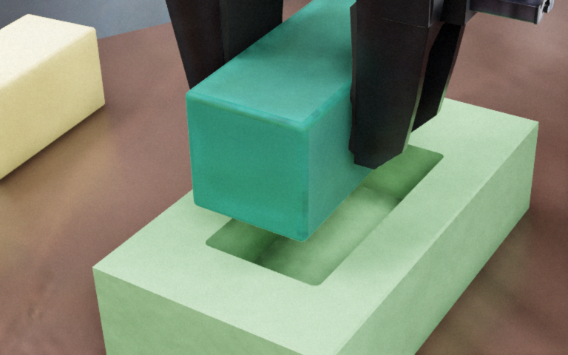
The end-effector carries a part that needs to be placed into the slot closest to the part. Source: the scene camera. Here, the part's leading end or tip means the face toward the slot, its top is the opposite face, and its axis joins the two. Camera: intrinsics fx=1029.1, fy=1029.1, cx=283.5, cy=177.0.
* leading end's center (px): (314, 160)
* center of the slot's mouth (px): (331, 196)
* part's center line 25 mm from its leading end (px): (314, 65)
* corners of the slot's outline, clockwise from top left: (201, 244), (341, 125), (446, 155), (317, 287)
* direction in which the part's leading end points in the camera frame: [0.01, 0.84, 0.55]
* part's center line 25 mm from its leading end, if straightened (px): (312, 64)
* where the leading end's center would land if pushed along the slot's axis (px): (314, 186)
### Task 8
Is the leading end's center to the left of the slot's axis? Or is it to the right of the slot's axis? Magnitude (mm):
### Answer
left, 3.9 mm
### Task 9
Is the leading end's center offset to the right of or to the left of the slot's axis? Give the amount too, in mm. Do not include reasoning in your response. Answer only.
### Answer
left, 3.9 mm
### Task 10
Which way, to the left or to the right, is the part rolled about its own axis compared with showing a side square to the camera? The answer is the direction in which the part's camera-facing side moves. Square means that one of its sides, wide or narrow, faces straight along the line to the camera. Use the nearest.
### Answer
left
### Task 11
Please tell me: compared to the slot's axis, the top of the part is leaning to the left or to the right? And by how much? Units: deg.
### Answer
right, 1°
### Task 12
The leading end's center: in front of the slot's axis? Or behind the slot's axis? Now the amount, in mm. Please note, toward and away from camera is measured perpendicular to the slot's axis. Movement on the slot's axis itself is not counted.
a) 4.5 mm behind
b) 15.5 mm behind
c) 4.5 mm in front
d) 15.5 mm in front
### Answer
a
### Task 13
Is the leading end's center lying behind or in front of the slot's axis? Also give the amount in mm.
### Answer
behind, 4.5 mm
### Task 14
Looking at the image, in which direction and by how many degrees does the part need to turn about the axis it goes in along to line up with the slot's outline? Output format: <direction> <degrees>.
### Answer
clockwise 2
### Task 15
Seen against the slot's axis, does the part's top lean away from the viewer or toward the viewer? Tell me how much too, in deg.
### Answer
toward, 1°
